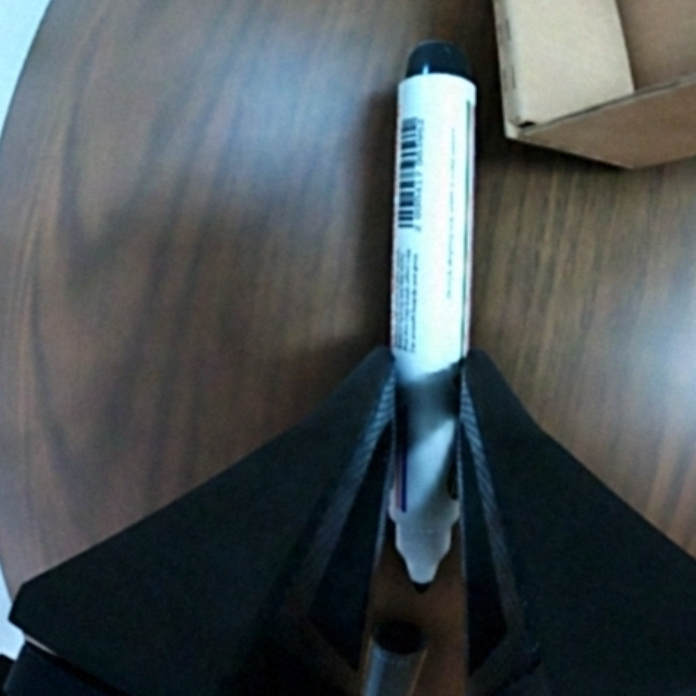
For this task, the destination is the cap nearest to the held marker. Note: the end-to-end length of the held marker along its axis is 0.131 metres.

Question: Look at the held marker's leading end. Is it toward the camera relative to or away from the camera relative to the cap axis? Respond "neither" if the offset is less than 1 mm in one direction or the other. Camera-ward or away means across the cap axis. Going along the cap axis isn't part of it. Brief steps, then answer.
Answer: Leading end at (421, 592), cap at (400, 636)
Gap along the axis ≈ 15.6 mm
Pushed straight in, it lands at (411, 631)
Its miss has a component of 7.7 px away from the camera
Scale that way ≈ 2.31 px/mm
Offset = 7.7 / 2.31 = 3.3 mm
So: Away
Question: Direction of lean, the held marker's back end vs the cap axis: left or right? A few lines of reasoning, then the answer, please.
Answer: Leading end at (421, 592)
50 mm back along its center line: (427, 428)
If it were straight, that would be at (460, 423)
The difference has a component of 30.9 px left
At about 4.57 px/mm, that's 30.9 / 4.57 = 6.8 mm
Its back end leans asin(6.8 / 50) = 8° that way, so its leading end points right
So: Left
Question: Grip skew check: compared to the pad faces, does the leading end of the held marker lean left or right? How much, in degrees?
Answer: 0°
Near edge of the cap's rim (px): (396, 652)
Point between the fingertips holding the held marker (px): (429, 371)
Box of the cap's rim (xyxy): [375, 621, 425, 653]
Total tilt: 10°
